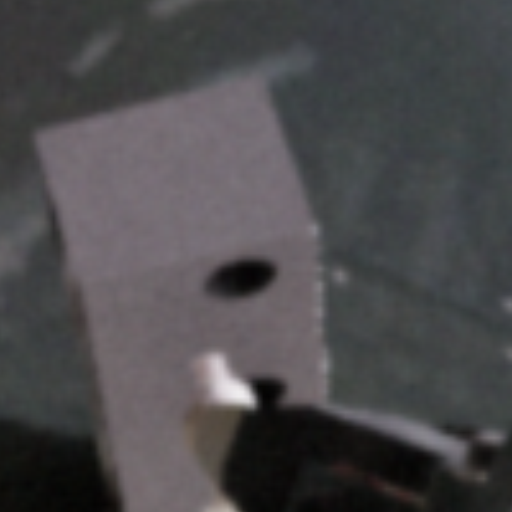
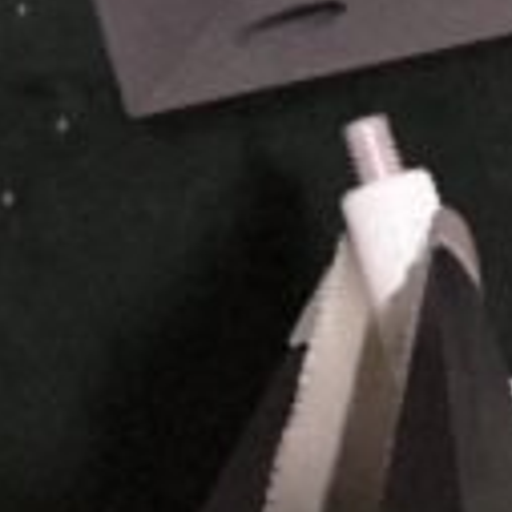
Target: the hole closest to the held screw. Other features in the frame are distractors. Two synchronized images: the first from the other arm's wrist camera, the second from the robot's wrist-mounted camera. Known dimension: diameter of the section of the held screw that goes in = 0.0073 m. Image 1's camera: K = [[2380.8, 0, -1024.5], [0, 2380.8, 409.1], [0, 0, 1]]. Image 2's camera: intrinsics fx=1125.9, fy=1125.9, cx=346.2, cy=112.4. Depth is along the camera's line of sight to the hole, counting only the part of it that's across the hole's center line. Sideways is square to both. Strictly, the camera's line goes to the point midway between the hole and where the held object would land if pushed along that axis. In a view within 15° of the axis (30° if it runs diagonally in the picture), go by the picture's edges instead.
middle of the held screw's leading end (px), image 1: [207, 360]
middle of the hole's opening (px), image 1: [240, 279]
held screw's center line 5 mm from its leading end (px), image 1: [217, 392]
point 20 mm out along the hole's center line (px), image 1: [284, 411]
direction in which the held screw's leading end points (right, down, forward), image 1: [0.04, -0.84, 0.55]
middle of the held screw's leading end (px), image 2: [362, 119]
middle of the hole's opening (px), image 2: [289, 24]
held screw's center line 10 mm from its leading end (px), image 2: [403, 244]
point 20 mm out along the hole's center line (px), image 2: [378, 298]
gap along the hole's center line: 7 mm
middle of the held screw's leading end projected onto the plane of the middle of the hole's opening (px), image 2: [334, 36]
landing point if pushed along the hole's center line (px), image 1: [193, 316]
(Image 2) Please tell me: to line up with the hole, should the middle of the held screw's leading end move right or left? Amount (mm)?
3 mm left
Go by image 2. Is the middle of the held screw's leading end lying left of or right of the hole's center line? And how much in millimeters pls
3 mm right
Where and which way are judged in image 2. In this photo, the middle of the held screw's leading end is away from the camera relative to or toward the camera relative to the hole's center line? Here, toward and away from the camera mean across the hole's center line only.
away
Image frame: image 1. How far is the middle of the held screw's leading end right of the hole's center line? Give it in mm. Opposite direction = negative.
-6
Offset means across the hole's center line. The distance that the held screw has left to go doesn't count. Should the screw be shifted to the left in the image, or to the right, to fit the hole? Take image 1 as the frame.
It should be shifted to the right.
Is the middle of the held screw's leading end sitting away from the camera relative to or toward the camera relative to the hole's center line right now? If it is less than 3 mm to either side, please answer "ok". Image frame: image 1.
away
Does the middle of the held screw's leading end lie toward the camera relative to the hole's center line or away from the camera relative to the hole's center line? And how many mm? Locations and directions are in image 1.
6 mm away
